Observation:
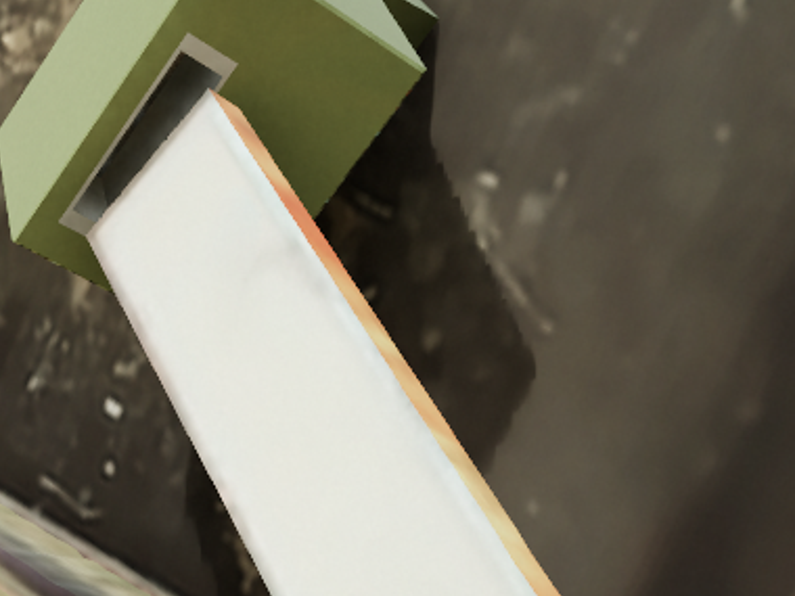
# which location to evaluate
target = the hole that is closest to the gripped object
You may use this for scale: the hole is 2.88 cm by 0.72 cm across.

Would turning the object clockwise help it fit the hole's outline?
No.

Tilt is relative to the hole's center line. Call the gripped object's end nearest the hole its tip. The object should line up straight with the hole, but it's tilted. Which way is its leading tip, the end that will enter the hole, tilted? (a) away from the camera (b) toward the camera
b

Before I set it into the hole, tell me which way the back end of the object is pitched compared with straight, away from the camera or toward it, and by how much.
Away from the camera by 11°

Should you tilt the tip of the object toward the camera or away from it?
away

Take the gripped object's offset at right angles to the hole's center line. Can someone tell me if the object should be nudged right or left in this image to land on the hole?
It should be nudged left.

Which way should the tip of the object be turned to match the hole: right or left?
Right

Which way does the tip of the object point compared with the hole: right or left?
Left

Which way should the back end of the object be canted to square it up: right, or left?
It should be canted left.
